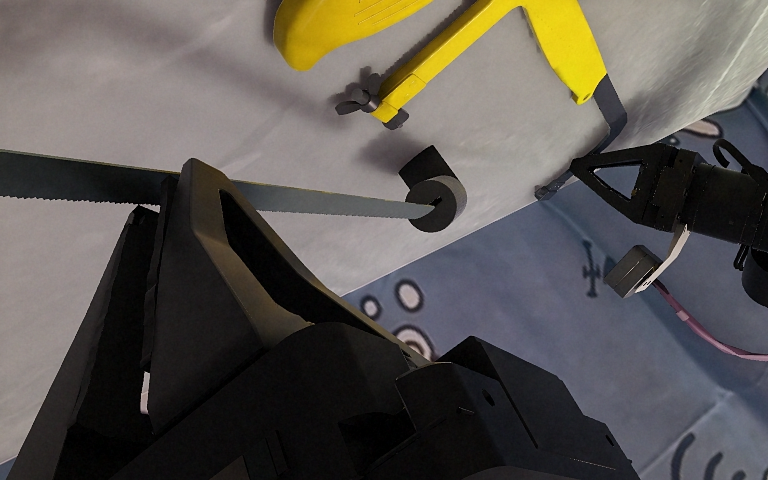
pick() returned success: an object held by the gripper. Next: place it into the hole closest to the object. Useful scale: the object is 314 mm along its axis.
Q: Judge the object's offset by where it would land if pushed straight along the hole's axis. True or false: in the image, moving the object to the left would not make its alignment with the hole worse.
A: True
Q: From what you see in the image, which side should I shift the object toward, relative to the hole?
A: The left
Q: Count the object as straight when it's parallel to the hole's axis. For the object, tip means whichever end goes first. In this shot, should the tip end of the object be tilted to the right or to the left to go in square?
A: It should be tilted to the left.
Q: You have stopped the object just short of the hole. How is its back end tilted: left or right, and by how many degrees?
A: Left, 8°
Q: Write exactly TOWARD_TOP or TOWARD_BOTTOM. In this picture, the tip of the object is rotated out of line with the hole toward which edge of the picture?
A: TOWARD_BOTTOM
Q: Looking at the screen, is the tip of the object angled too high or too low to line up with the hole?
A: Too low
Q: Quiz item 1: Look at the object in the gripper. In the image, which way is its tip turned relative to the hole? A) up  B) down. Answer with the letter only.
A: B
